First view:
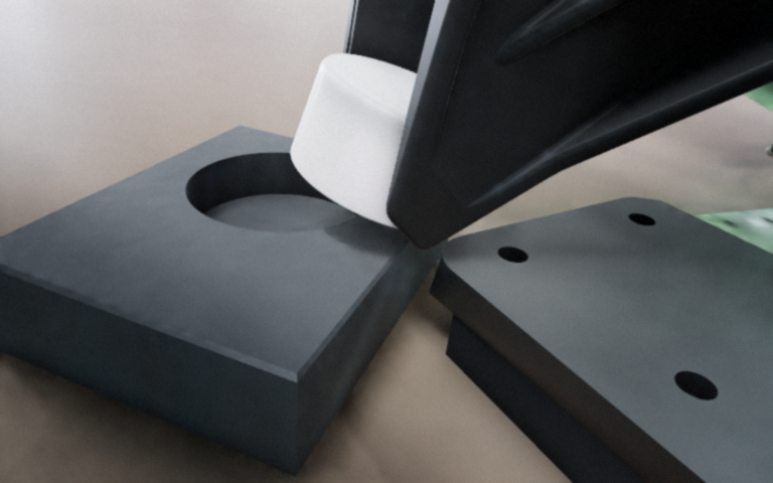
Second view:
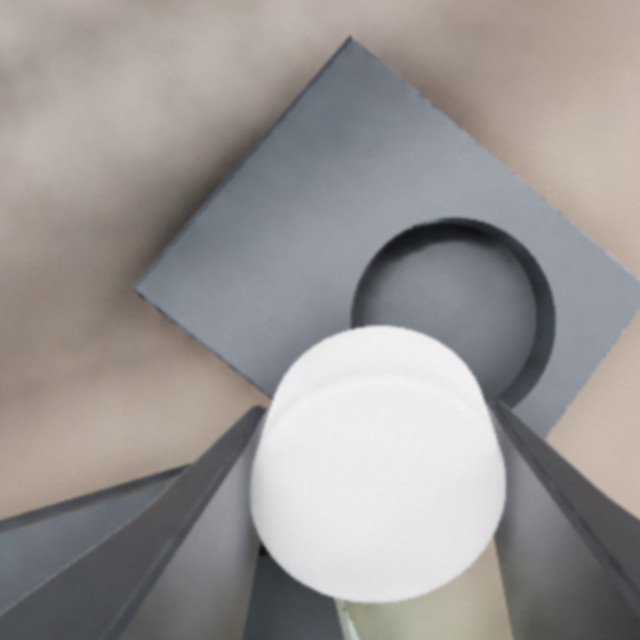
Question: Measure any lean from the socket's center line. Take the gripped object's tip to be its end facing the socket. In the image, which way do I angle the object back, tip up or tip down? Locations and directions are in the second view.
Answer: Tip down
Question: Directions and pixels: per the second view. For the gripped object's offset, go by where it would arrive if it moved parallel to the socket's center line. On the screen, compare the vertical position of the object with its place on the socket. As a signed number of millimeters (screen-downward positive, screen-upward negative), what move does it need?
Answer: -18.2 mm
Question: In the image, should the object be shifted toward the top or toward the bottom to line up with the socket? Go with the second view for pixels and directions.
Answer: Toward the top
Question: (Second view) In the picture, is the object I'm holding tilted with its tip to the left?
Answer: No
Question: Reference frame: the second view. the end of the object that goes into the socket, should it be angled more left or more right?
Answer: left
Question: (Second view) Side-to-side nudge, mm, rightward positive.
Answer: 15.8 mm
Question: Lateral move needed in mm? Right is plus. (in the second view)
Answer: 15.8 mm
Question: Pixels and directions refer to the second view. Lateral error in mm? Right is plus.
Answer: -15.8 mm
